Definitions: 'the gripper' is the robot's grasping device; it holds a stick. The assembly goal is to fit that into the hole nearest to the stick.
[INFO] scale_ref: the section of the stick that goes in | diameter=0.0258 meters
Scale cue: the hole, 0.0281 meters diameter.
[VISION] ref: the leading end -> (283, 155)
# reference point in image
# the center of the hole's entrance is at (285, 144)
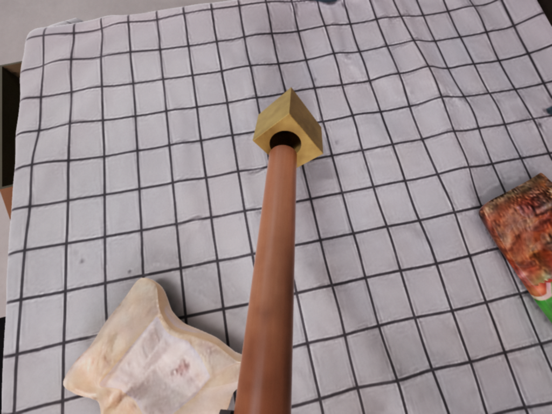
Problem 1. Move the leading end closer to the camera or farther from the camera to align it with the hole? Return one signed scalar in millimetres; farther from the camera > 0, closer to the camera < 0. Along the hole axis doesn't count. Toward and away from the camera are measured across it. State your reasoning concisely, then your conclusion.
Leading end at (283, 155), hole at (285, 144)
Gap along the axis ≈ 3.1 mm
Pushed straight in, it lands at (283, 153)
Its miss has a component of 9.0 px farther from the camera
Scale that way ≈ 0.88 px/mm
Offset = 9.0 / 0.88 = 10.2 mm
Answer: -10.2
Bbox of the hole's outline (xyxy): [269, 130, 301, 156]
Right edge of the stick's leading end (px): (296, 156)
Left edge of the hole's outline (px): (269, 143)
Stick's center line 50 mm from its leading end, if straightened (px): (279, 199)
